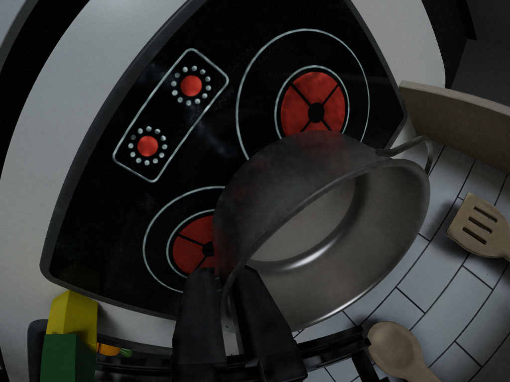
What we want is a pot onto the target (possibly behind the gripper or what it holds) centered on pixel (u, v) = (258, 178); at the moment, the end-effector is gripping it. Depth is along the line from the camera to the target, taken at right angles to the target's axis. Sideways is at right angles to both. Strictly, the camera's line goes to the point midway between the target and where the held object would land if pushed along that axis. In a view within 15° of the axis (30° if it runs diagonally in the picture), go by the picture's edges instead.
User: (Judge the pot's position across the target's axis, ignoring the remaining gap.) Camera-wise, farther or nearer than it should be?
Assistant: Farther
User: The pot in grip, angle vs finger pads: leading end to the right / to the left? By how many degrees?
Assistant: Left, 8°
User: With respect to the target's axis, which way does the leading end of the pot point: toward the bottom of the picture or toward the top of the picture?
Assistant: Up
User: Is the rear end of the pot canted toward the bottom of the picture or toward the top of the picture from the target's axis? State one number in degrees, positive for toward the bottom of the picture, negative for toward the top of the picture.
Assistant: 8
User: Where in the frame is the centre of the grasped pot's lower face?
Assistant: (296, 210)
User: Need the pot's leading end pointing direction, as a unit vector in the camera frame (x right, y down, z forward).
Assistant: [-0.33, -0.54, 0.78]
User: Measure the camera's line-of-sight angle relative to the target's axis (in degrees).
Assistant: 34°
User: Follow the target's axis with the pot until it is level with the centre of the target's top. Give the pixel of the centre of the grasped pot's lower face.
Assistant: (282, 197)
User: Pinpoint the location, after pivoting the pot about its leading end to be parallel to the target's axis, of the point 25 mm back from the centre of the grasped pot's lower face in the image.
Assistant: (321, 232)
